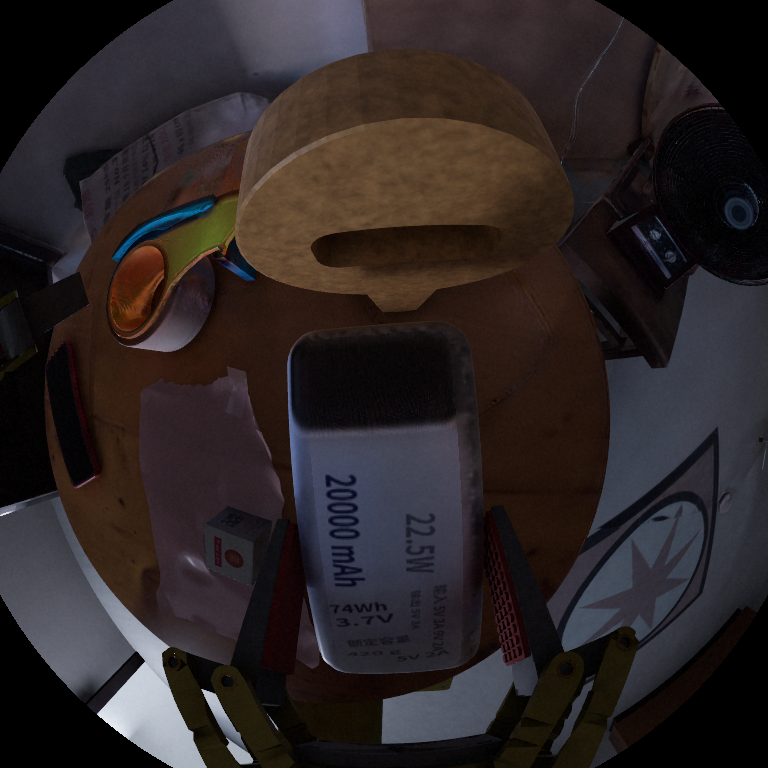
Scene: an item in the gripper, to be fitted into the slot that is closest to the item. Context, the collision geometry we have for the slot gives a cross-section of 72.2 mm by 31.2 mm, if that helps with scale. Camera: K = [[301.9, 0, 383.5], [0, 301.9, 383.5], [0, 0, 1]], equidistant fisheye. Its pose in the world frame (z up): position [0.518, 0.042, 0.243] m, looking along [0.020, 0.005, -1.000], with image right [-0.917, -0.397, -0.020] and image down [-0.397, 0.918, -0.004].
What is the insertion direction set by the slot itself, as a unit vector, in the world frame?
[0.48, -0.88, 0.00]
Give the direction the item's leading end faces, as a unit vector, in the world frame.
[0.46, -0.88, -0.14]
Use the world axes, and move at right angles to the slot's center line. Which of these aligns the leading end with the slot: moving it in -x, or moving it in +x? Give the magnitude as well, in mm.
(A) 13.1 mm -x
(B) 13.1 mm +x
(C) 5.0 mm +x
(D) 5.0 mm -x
A
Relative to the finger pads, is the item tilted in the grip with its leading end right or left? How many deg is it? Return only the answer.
0°
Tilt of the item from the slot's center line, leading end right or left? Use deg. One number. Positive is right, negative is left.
1
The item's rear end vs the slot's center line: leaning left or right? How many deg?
1° left
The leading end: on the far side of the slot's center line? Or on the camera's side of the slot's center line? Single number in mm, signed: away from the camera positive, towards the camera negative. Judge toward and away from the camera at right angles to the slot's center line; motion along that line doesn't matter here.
13.2
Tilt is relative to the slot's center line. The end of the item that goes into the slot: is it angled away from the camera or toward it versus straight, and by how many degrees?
Away from the camera, 8°
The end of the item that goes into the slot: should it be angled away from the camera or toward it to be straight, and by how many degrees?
Toward the camera, 8°
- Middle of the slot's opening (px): (408, 245)
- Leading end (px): (377, 330)
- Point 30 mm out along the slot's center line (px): (417, 321)
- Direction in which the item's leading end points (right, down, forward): [-0.07, -0.99, 0.14]
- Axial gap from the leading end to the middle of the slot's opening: 29.7 mm
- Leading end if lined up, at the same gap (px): (417, 320)
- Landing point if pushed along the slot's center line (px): (371, 262)
